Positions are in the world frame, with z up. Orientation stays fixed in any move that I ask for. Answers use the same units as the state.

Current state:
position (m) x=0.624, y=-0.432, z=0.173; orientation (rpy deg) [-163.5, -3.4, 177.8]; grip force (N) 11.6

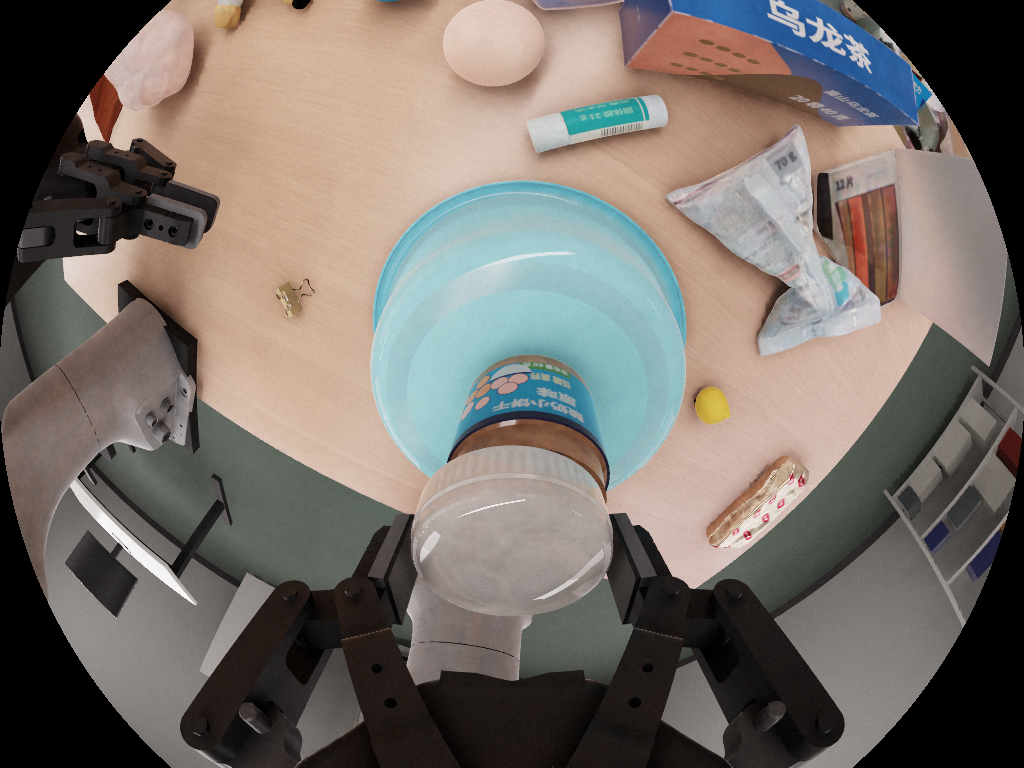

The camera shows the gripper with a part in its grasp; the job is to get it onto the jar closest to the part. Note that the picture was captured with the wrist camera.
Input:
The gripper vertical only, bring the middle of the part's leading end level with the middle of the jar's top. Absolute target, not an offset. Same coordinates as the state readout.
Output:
x=0.624, y=-0.432, z=0.167
